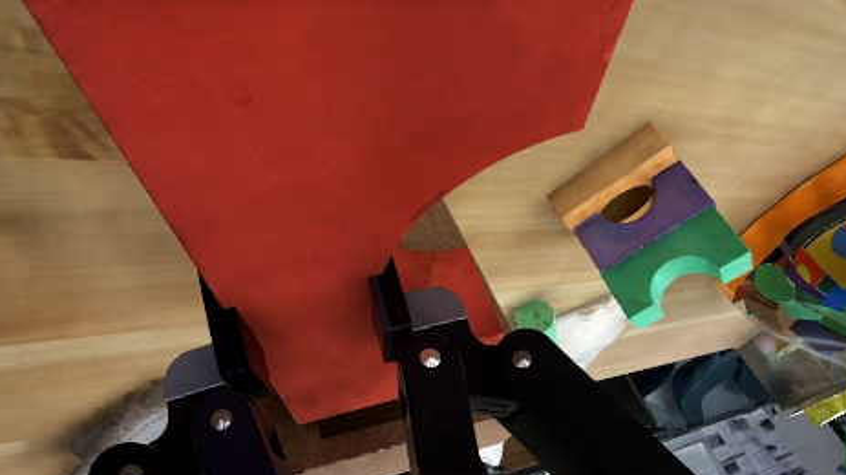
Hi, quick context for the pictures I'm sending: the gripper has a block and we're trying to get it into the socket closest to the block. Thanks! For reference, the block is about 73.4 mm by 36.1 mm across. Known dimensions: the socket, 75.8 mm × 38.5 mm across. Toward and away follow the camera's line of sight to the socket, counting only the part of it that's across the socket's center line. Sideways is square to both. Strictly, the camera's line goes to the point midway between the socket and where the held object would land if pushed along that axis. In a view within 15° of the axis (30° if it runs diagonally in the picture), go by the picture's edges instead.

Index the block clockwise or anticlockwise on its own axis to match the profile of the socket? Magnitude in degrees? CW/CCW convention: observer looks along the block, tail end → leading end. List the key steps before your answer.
Across its leading end, its midline runs from (289, 381) to (472, 334)
Matched to the socket, that would run from (291, 387) to (470, 328)
So it's rolled about 4° clockwise
So: anticlockwise, 4°

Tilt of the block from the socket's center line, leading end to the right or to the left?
right

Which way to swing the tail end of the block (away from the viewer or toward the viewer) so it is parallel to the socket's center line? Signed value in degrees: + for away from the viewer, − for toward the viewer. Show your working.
Leading end at (383, 357)
50 mm back along its center line: (376, 288)
If it were straight, that would be at (420, 278)
The difference has a component of 24.5 px toward the viewer
At about 2.52 px/mm, that's 24.5 / 2.52 = 9.7 mm
Its tail end leans asin(9.7 / 50) = 11° that way, so its leading end points away from the viewer
So: 11

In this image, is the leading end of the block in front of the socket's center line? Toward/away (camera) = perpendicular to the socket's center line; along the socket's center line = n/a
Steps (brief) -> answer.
Leading end at (383, 357), socket at (397, 373)
Gap along the axis ≈ 13.1 mm
Pushed straight in, it lands at (375, 372)
Its miss has a component of 8.9 px toward the viewer
Scale that way ≈ 2.09 px/mm
Offset = 8.9 / 2.09 = 4.3 mm
So: yes

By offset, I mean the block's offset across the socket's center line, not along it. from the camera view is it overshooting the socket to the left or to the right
to the left

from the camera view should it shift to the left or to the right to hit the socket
to the right
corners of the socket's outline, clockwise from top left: (295, 350), (457, 321), (493, 395), (321, 439)
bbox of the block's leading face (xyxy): [282, 296, 488, 425]
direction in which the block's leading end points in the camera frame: [0.02, 0.46, 0.89]
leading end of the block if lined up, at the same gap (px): (405, 358)
